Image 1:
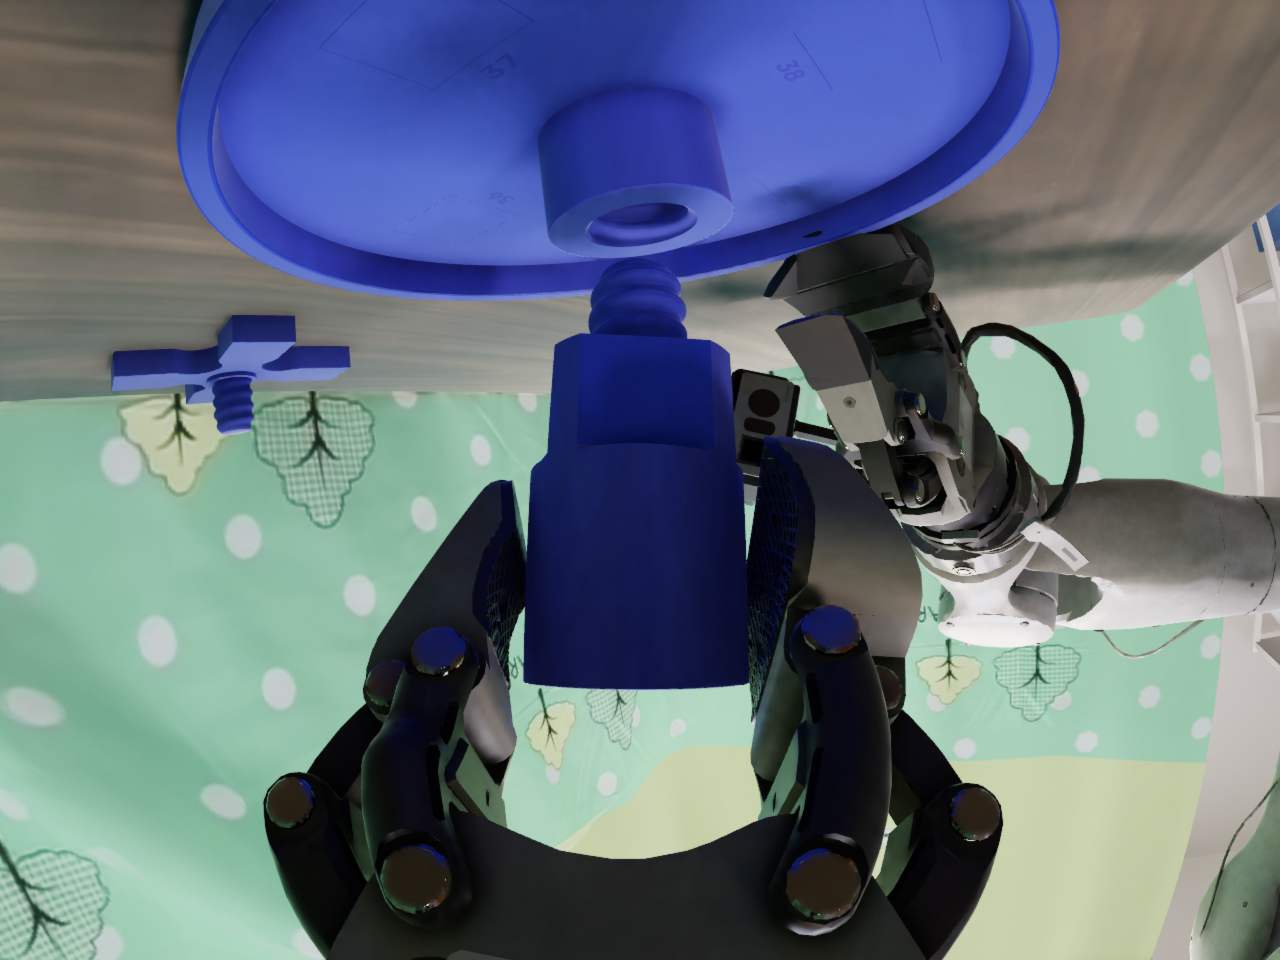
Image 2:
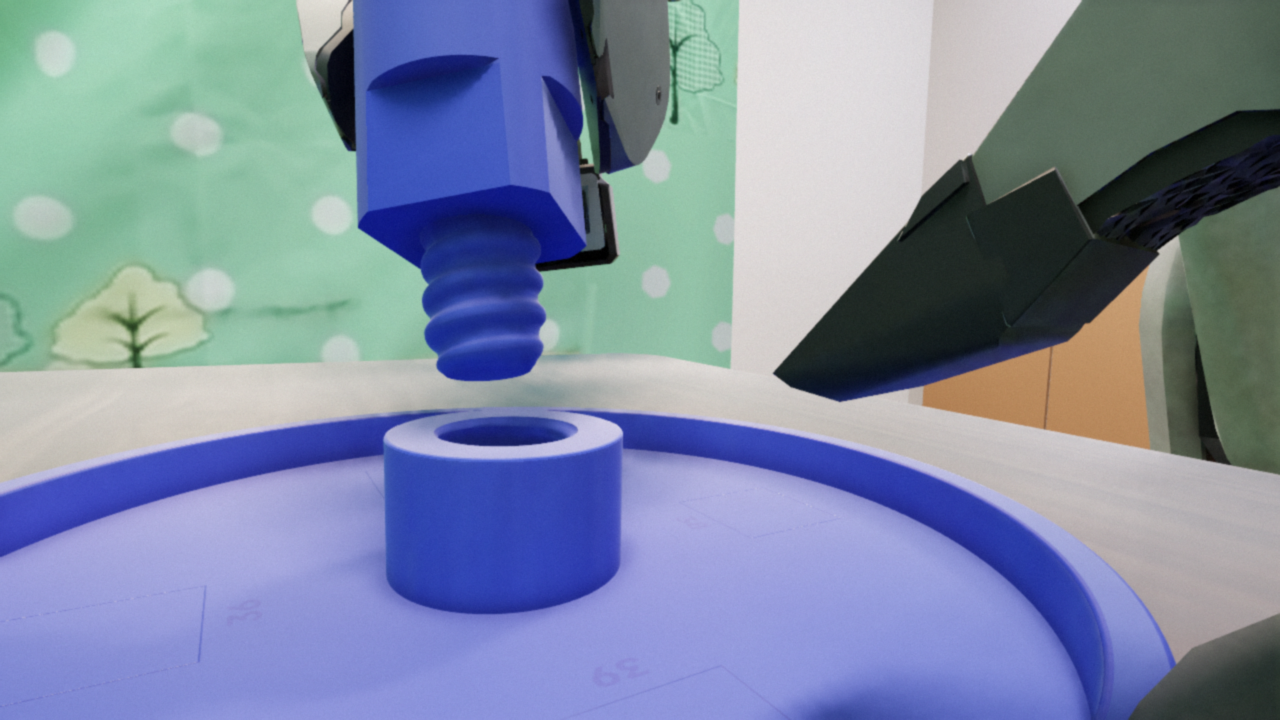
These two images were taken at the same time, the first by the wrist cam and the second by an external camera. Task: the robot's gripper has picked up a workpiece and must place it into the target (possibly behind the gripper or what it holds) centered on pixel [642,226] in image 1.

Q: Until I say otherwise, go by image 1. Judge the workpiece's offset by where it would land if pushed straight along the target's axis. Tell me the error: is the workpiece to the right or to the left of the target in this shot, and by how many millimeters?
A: To the left, 2.9 millimeters
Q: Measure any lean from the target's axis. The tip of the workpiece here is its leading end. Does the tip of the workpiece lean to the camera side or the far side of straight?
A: It leans to the far side, by 18°.
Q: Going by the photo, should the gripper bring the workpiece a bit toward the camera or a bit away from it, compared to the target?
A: A bit toward the camera, 3.5 mm.
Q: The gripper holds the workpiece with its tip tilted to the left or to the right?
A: The tip is tilted to the right.
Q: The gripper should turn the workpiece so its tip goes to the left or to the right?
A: So the tip goes to the left.
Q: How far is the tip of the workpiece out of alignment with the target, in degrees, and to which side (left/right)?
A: 7 degrees, right
